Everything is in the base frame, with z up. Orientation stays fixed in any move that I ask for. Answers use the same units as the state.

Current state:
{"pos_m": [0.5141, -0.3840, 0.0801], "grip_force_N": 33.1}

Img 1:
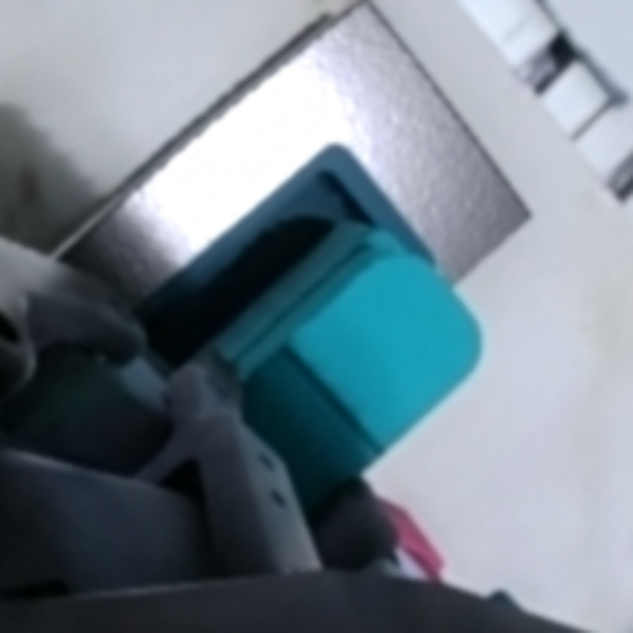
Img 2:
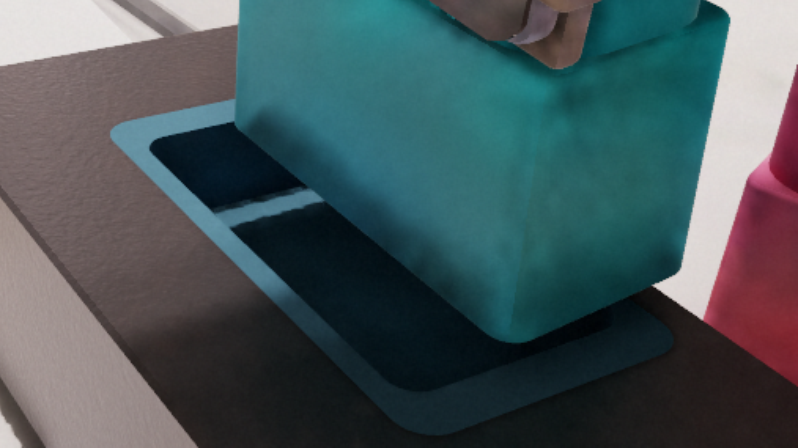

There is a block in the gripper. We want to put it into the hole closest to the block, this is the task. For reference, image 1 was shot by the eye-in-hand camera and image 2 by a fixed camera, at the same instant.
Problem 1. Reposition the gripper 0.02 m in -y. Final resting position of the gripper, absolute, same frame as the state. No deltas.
[0.5141, -0.4040, 0.0801]

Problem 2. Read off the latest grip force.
33.1 N
